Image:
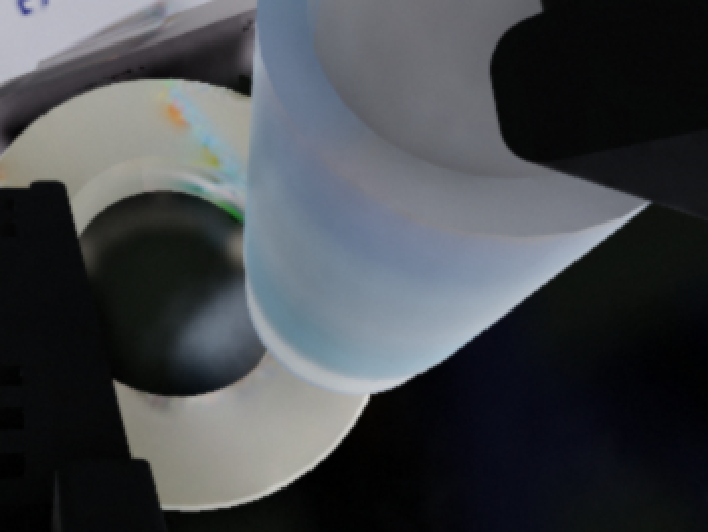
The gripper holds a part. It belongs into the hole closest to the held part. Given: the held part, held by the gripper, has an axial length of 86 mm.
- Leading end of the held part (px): (344, 287)
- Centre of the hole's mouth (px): (168, 269)
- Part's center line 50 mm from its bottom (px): (431, 113)
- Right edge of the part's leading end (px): (448, 285)
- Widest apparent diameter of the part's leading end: 212 px
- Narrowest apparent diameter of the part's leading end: 193 px
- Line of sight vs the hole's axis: 11 degrees
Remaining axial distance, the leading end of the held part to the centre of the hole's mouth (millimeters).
Unclear when looking along the axis: roughly 0 to 10 mm. A side view would help.
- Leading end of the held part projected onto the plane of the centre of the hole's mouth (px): (338, 294)
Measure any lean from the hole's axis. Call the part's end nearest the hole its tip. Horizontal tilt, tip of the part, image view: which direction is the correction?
Left
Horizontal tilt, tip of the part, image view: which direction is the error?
Right
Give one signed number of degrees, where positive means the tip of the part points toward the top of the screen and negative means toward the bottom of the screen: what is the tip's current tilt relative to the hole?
-2
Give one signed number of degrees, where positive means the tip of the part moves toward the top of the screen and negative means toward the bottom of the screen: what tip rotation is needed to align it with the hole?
2
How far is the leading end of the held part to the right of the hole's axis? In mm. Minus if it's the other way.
19
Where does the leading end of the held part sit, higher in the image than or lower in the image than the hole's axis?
Lower
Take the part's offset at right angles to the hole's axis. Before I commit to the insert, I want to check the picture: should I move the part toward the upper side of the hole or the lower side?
Move it toward the upper side in the picture.
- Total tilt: 4 degrees
